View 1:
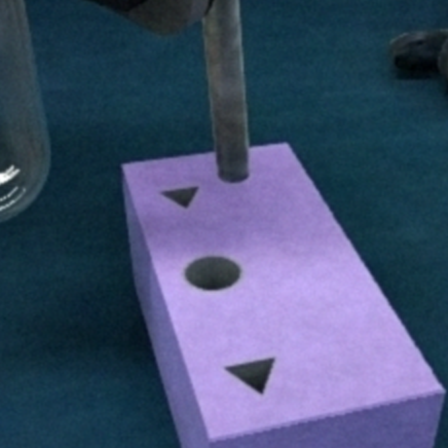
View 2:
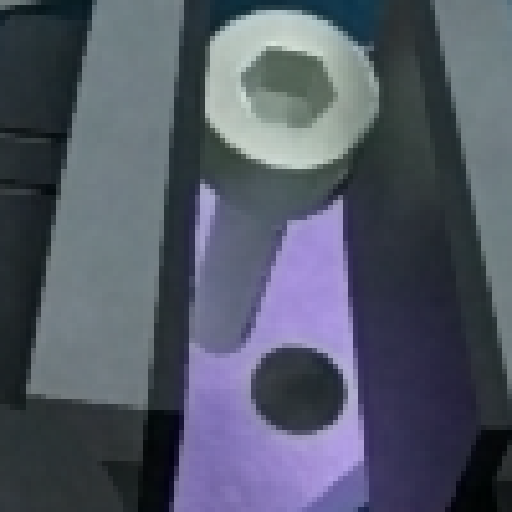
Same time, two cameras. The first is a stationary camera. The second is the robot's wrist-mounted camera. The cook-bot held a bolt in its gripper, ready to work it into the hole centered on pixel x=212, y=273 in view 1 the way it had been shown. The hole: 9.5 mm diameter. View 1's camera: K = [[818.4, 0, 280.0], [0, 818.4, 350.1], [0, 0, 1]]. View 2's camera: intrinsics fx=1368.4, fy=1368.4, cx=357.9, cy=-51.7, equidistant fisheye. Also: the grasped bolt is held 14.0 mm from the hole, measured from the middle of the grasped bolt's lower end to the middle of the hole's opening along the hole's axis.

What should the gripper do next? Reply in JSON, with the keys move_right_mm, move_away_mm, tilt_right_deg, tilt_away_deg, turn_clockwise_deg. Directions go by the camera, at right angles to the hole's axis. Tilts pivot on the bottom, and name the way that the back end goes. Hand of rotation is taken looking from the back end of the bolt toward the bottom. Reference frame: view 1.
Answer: {"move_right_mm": -4.1, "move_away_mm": -8.4, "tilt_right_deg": 3, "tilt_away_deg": -2, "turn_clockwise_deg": 0}

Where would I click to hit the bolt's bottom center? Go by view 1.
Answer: (234, 176)

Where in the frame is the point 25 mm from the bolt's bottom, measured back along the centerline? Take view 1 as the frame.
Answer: (221, 26)

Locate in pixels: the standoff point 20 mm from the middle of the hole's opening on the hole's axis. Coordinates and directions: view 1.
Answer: (208, 170)

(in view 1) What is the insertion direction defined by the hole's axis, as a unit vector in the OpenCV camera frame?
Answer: [-0.02, 0.74, 0.68]

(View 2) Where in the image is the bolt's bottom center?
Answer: (219, 328)

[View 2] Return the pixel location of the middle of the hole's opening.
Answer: (298, 389)

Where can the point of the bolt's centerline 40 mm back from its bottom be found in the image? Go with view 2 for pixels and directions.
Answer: (283, 99)

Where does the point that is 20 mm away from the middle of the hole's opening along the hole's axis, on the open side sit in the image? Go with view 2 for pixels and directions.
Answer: (335, 300)

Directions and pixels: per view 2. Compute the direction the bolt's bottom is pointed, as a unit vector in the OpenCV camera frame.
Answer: [-0.19, 0.60, 0.78]

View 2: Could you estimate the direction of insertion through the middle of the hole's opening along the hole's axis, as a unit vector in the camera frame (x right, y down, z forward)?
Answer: [-0.19, 0.65, 0.73]

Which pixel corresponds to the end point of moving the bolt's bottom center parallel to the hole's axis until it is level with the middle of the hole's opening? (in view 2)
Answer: (203, 388)

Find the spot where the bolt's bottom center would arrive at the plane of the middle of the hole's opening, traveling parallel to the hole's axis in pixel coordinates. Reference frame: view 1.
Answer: (235, 244)
